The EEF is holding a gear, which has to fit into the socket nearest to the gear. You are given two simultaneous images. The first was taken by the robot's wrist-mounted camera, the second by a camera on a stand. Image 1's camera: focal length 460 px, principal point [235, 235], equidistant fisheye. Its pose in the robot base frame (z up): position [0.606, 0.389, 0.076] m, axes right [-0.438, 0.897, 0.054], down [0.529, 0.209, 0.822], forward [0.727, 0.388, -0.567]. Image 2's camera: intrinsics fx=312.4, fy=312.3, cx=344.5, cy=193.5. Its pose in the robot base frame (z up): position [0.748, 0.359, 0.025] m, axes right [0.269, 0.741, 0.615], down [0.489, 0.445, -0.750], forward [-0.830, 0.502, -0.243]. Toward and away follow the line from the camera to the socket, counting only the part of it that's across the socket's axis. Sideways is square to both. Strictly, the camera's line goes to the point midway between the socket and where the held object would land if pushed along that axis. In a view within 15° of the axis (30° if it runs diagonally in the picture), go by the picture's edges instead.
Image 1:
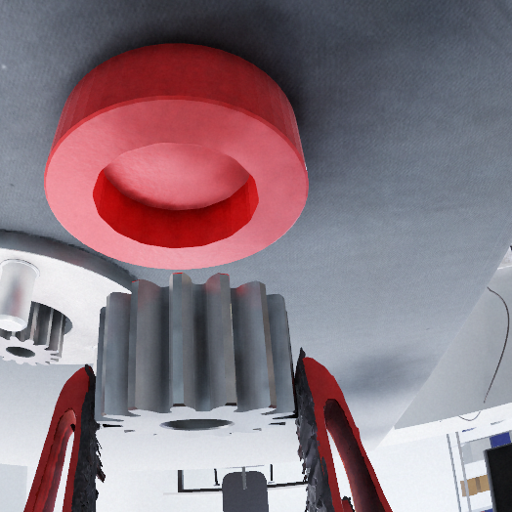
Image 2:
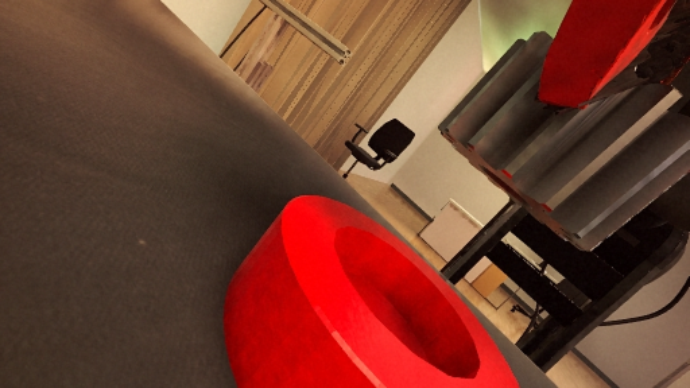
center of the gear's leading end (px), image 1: [193, 314]
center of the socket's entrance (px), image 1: [175, 202]
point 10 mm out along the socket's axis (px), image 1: [174, 232]
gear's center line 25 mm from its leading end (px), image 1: [197, 423]
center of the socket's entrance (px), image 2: [406, 289]
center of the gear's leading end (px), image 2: [504, 185]
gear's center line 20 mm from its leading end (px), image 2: [573, 120]
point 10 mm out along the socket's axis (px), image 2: [433, 261]
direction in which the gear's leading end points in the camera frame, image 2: [-0.64, 0.72, 0.26]
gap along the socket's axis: 34 mm
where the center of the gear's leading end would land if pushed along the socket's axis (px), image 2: [409, 283]
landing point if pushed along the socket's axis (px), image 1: [193, 197]

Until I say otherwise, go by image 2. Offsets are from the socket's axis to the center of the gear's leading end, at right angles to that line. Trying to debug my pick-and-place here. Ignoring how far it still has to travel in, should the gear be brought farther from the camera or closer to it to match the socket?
Closer

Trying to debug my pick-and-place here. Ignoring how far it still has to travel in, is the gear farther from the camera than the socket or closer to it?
Farther
